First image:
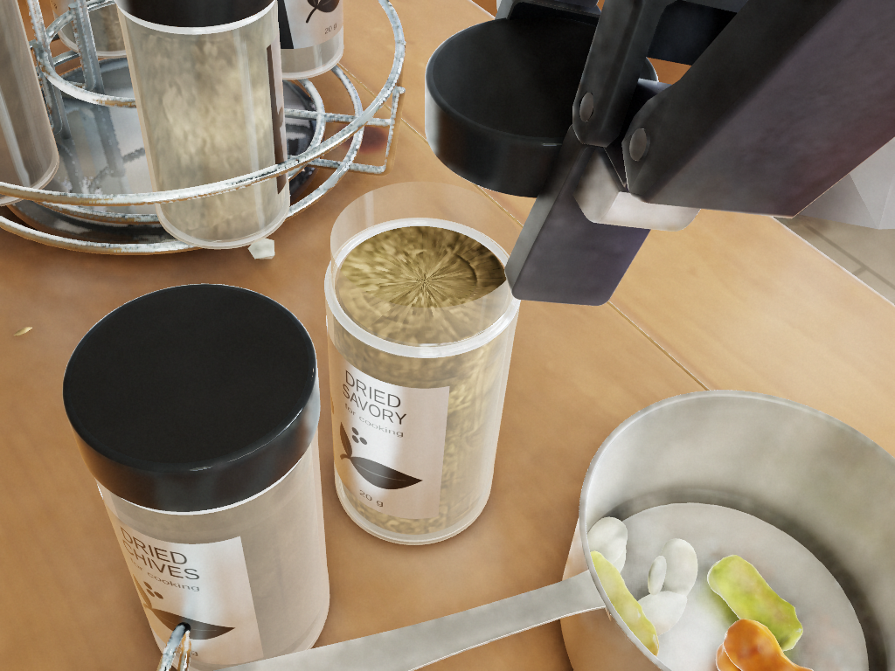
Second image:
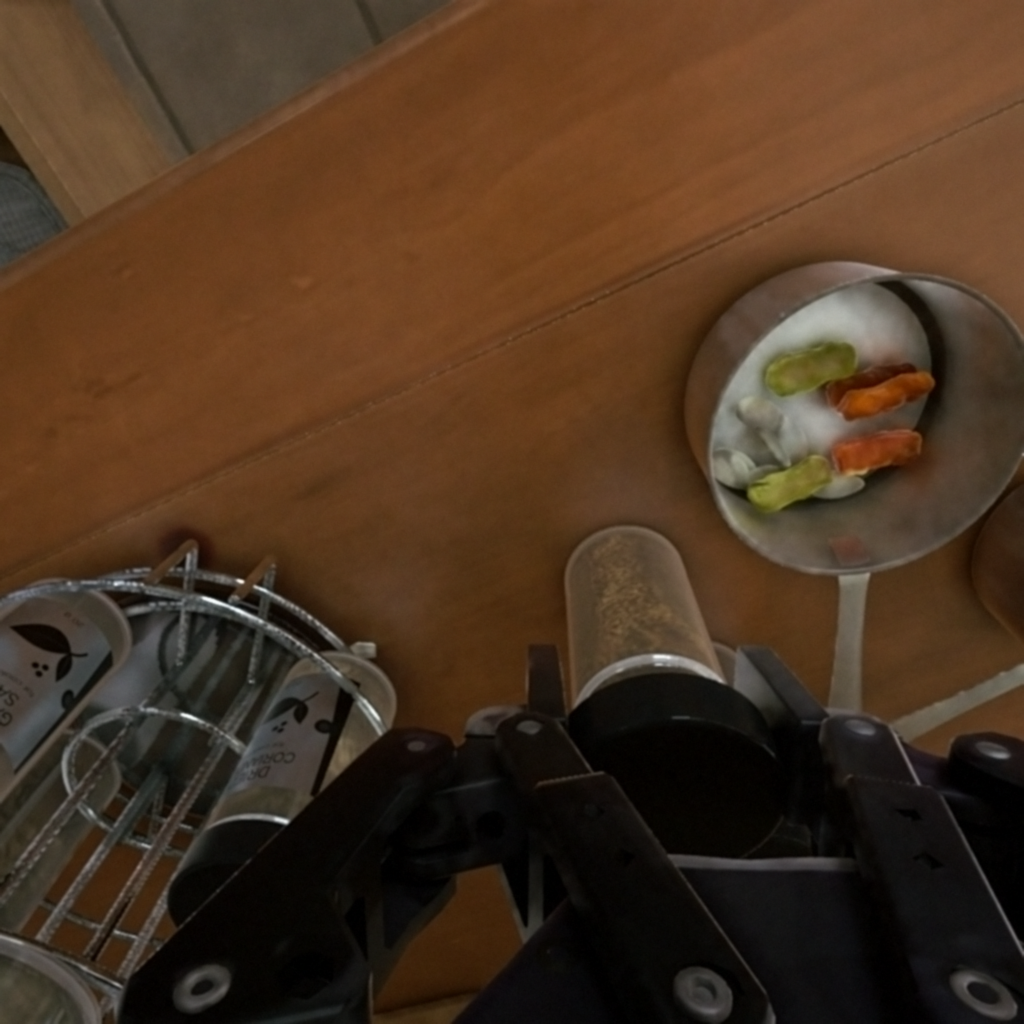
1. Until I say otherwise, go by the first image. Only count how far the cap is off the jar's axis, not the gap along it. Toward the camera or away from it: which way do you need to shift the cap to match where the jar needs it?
Toward

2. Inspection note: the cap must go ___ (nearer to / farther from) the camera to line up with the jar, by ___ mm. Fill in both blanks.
Nearer to, 11.2 mm

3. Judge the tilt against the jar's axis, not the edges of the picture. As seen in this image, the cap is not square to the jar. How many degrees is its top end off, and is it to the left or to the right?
3 degrees, to the left

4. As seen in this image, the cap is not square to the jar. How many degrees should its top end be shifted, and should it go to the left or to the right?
3 degrees, to the right

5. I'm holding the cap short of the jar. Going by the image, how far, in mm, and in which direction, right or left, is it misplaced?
20.3 mm, right

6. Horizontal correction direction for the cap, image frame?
left
